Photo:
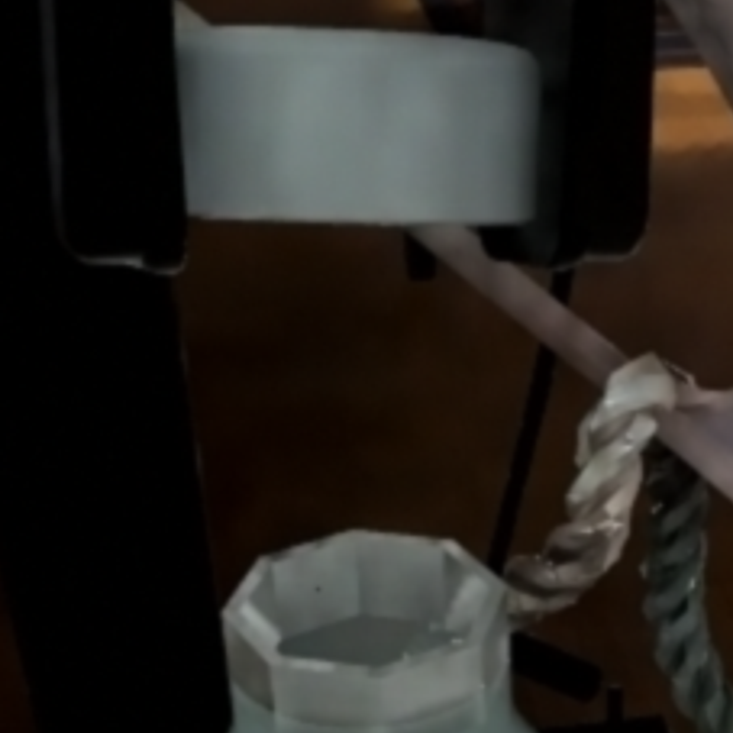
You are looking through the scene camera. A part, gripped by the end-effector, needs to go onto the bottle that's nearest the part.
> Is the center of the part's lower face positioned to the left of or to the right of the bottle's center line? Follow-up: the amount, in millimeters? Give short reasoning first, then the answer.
Bottom at (338, 216), bottle at (365, 598)
Gap along the axis ≈ 33.3 mm
Pushed straight on, it lands at (369, 599)
Its miss has a component of 4.0 px to the right
Scale that way ≈ 11.6 px/mm
Offset = 4.0 / 11.6 = 0.3 mm
So: 0.3 mm right

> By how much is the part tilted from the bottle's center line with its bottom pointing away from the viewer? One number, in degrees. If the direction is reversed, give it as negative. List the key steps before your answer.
If it were straight, the part would be seen about 71° from end-on
It's seen about 88° from end-on
Its back end leans 88 - 71 = 17° away from the viewer, so its bottom points toward the viewer
So: -17

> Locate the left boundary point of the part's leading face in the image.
(136, 211)

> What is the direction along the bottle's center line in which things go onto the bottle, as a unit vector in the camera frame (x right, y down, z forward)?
[0.01, 0.80, 0.60]

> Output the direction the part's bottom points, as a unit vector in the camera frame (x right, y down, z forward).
[-0.03, 0.94, 0.33]

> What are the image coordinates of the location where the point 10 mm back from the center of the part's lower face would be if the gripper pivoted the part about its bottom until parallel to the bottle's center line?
(327, 76)

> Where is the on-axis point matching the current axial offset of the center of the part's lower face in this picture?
(334, 215)

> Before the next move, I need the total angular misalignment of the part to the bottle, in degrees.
18
